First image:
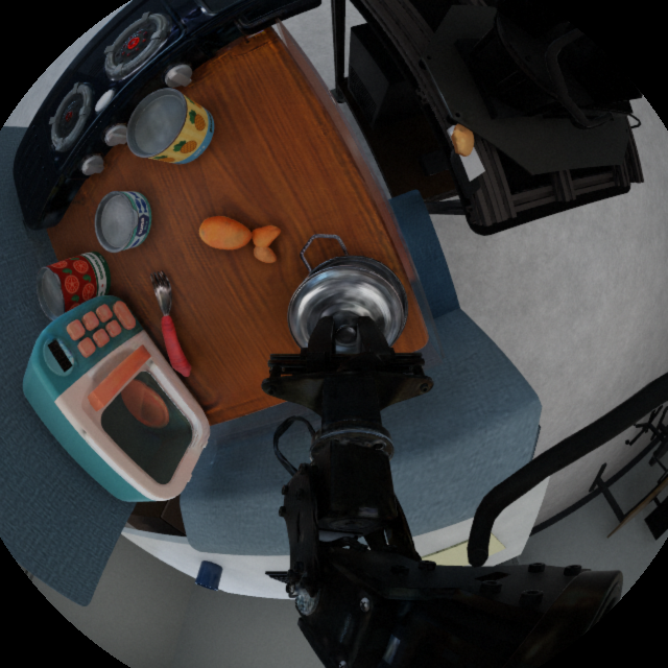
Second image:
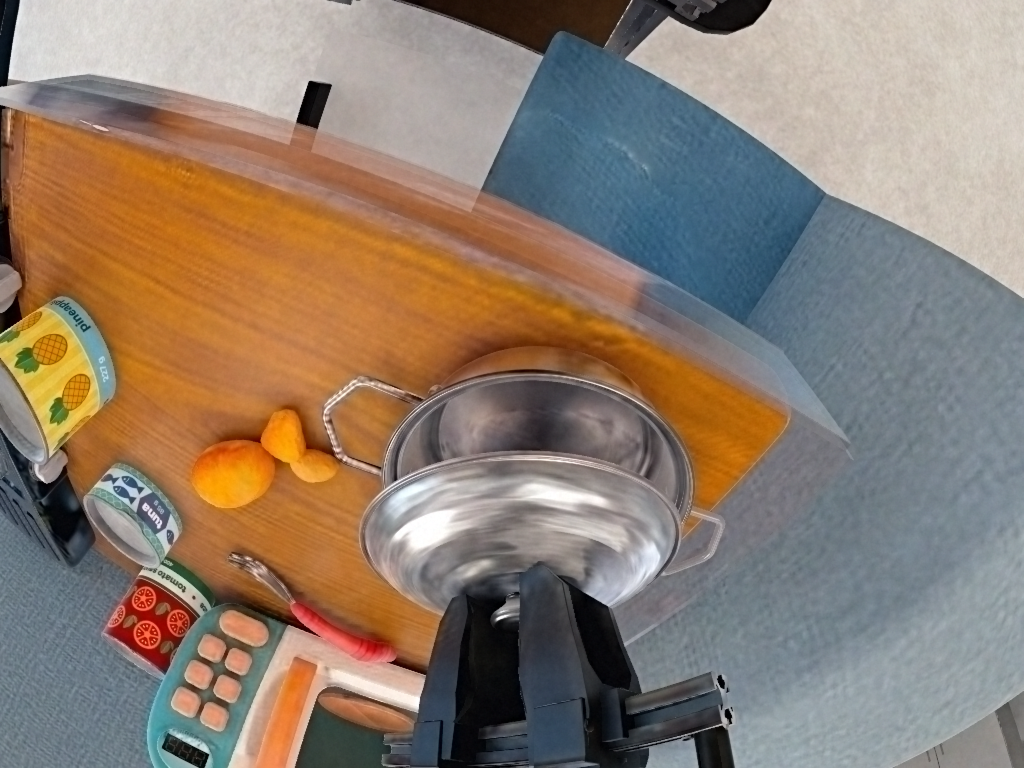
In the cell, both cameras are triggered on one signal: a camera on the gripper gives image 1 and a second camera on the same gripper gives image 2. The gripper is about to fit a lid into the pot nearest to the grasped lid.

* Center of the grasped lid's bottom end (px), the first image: (346, 319)
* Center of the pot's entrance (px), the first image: (352, 312)
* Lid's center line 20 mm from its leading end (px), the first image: (346, 333)
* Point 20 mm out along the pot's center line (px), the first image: (353, 320)
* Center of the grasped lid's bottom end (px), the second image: (522, 553)
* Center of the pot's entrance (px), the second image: (535, 509)
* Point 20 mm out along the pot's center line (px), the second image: (531, 560)
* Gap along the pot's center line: 14.6 mm
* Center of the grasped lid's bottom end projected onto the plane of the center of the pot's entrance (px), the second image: (525, 517)
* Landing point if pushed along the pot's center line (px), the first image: (346, 313)

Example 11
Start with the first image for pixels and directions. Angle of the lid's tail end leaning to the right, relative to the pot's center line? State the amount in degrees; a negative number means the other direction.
-1

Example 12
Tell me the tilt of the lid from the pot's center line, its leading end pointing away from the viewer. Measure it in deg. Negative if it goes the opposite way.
-8

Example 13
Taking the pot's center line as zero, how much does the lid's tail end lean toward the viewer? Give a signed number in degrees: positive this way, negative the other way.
-8

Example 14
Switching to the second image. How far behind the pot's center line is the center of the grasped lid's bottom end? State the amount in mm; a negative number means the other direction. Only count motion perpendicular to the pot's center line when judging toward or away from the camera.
+4.3
